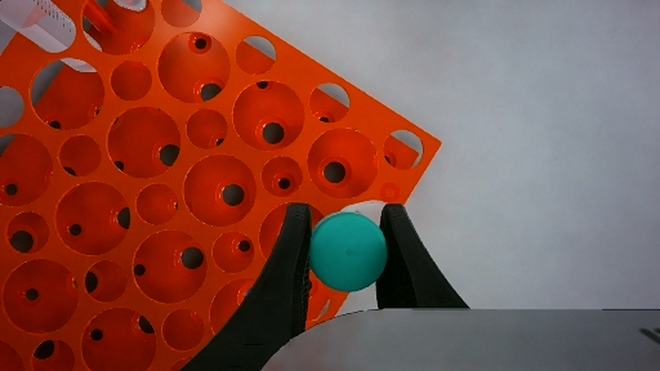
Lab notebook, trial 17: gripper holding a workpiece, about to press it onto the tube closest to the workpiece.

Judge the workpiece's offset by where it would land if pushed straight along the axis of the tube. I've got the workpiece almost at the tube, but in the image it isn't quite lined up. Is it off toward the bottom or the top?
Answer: bottom

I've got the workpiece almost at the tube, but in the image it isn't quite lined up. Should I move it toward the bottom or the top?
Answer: top

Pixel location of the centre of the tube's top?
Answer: (374, 227)

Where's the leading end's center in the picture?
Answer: (345, 250)

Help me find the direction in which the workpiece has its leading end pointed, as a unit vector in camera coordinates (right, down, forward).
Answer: [-0.04, 0.06, 1.00]

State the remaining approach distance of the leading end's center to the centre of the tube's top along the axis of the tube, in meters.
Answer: Hard to tell when looking along the axis: about 0.0050 to 0.0230 m. A look from the side would settle it.

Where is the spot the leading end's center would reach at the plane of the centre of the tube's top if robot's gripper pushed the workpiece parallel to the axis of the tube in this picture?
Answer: (340, 246)

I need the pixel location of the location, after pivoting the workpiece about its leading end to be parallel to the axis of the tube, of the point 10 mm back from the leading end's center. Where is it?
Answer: (349, 252)
